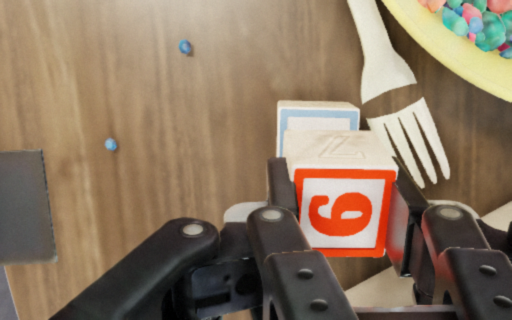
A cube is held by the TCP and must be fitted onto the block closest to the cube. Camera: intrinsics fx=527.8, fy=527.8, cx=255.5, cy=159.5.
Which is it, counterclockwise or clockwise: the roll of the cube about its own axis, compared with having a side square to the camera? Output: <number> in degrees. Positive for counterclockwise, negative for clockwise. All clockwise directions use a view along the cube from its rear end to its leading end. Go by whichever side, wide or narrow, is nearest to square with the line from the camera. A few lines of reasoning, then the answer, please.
Across its leading end, its midline runs from (280, 170) to (370, 171)
Square to the camera, that would run from (283, 185) to (368, 155)
So it's rolled about 22° clockwise
Final answer: -22
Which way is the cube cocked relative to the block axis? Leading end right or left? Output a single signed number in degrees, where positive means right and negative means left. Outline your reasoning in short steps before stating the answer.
Leading end at (325, 170)
30 mm back along its center line: (341, 214)
If it were straight, that would be at (336, 192)
The difference has a component of 5.6 px right
At about 3.52 px/mm, that's 5.6 / 3.52 = 1.6 mm
Its rear end leans asin(1.6 / 30) = 3° that way, so its leading end points left
Final answer: -3
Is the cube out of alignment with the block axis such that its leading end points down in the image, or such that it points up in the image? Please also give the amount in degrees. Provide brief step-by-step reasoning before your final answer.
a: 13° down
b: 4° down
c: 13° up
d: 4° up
Leading end at (325, 170)
30 mm back along its center line: (341, 214)
If it were straight, that would be at (336, 192)
The difference has a component of 22.6 px down in the image
At about 3.4 px/mm, that's 22.6 / 3.4 = 6.6 mm
Its rear end leans asin(6.6 / 30) = 13° that way, so its leading end points up in the image
Final answer: c
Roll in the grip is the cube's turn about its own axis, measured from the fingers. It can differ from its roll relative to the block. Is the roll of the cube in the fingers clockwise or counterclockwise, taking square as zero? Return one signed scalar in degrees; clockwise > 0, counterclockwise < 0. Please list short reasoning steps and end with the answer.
Across its leading end, its midline runs from (280, 170) to (370, 171)
Square in the fingers, that would run from (280, 171) to (370, 170)
So it's rolled about 2° clockwise
Final answer: 2
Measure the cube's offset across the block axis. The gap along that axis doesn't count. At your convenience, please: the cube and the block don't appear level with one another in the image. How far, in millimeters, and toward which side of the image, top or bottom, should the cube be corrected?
Toward the top, 4.9 mm
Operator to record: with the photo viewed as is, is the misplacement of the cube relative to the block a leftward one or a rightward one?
Rightward
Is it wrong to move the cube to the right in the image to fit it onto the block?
Yes
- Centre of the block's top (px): (317, 148)
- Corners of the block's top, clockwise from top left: (280, 108), (359, 110), (355, 187), (278, 186)
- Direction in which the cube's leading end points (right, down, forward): [-0.03, -0.40, 0.92]
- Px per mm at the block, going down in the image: 2.7
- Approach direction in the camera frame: [0.03, -0.19, 0.98]
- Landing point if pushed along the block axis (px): (321, 162)
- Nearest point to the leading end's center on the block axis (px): (322, 156)
